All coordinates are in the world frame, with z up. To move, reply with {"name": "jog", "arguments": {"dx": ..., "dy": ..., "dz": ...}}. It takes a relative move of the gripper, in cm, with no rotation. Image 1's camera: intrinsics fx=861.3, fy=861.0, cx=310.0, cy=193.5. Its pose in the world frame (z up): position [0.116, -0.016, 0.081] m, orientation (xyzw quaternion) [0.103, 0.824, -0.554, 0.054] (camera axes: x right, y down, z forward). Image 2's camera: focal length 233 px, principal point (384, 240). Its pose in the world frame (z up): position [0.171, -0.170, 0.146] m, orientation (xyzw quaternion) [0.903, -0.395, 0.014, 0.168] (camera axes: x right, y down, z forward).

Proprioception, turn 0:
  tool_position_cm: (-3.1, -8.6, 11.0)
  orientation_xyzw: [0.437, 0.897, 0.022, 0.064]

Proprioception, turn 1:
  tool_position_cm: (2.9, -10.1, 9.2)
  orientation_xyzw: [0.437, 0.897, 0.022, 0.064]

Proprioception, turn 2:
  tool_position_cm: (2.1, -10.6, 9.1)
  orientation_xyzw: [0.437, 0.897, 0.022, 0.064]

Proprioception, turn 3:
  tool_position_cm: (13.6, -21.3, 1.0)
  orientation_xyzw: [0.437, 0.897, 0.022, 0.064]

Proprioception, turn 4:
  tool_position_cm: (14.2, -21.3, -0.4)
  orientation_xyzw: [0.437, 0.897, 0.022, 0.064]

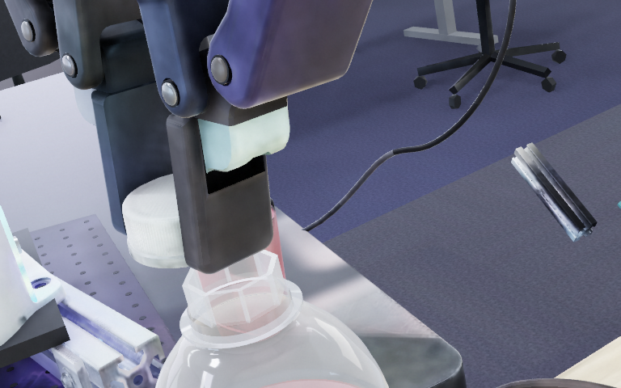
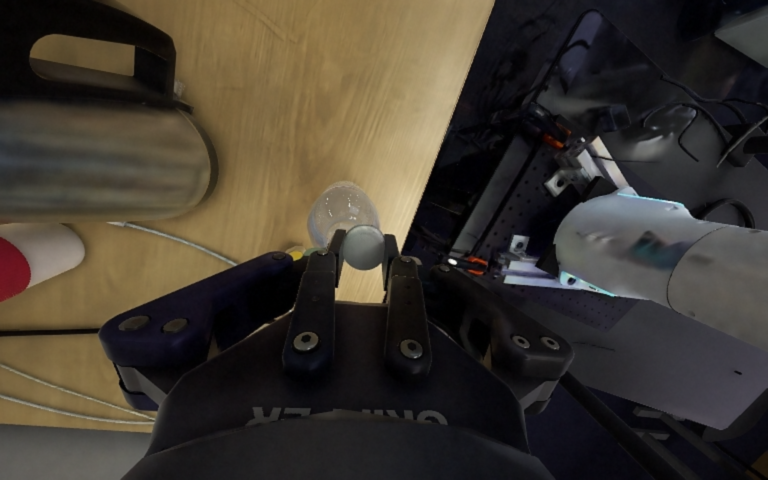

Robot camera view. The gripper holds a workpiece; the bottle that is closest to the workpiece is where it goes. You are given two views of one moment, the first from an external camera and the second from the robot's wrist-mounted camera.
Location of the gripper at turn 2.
(2.1, -10.6, 9.1)
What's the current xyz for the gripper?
(14.2, -21.3, -0.4)
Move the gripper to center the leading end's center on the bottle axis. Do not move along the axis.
{"name": "jog", "arguments": {"dx": -0.9, "dy": 1.0, "dz": 0.0}}
